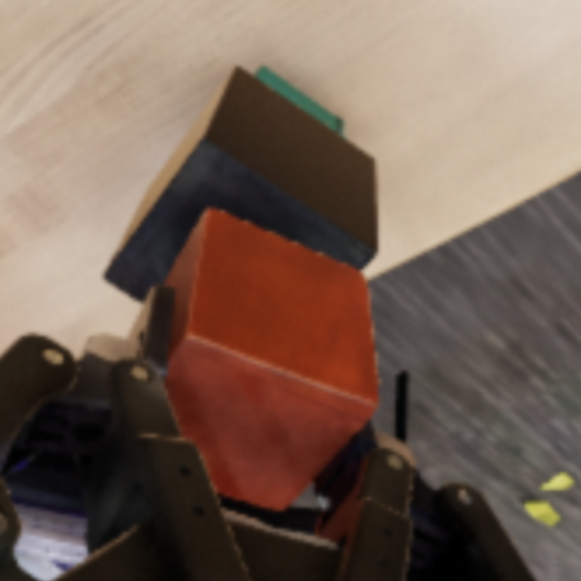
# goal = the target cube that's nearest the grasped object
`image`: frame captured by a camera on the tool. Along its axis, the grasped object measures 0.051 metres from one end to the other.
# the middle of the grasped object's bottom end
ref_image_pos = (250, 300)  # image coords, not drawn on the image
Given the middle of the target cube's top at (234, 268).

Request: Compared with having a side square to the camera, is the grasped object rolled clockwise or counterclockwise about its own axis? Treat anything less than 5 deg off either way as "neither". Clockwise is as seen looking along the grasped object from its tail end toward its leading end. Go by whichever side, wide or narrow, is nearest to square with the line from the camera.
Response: clockwise
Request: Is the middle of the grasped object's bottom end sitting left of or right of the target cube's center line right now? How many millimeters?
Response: right, 7.1 mm
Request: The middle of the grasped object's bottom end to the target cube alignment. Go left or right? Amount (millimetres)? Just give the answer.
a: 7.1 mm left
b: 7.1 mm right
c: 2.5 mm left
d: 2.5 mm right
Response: a
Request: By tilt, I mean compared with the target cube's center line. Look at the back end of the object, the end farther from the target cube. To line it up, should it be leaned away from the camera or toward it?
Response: Toward it
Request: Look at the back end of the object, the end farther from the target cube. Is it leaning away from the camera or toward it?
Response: Away
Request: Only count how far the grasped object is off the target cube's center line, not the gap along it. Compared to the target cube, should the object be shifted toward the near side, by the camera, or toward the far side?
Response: Toward the far side, 7.8 mm.
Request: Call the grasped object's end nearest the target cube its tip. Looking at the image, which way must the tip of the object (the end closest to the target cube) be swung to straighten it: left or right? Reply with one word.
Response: right
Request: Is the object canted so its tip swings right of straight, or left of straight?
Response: Left
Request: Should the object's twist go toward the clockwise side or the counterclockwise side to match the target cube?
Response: clockwise
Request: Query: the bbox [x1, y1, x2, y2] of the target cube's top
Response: [99, 135, 380, 377]
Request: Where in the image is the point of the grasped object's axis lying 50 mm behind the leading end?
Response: (241, 432)
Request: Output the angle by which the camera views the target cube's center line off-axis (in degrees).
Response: 35 deg
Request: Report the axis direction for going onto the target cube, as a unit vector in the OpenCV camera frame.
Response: [0.11, -0.37, 0.92]
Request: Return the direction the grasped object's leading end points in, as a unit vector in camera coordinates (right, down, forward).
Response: [0.03, -0.43, 0.90]
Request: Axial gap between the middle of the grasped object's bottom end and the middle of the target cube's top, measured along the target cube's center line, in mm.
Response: 25.5 mm
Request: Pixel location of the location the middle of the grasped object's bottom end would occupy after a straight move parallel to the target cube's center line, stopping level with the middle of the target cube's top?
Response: (260, 253)
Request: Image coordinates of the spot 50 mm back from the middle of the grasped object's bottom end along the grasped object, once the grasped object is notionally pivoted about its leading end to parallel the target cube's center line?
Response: (223, 421)
